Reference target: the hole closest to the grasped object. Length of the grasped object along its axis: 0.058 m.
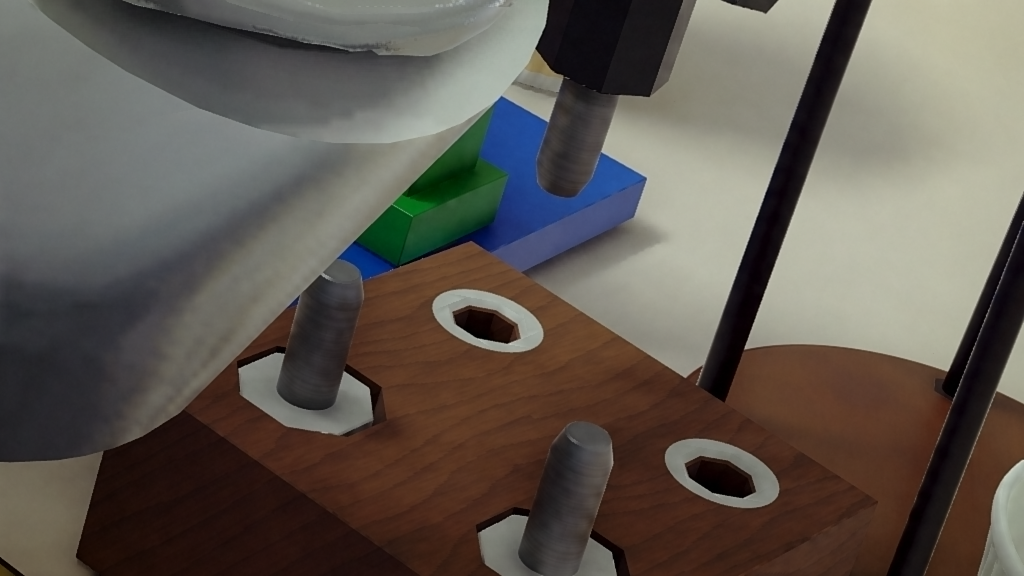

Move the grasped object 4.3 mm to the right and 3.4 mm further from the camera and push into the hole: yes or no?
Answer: No. That move goes the wrong way. Shift the grasped object 4.3 mm to the left and 3.4 mm further from the camera. Then slide it straight in.

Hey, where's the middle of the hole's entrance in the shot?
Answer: (488, 320)

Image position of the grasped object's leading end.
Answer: (557, 187)

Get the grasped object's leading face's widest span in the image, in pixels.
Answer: 48 px

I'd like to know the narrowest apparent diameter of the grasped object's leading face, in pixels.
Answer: 21 px

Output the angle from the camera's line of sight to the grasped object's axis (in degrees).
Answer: 65 degrees

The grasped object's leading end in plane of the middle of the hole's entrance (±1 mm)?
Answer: no

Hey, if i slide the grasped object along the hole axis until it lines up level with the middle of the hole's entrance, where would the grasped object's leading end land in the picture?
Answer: (508, 337)
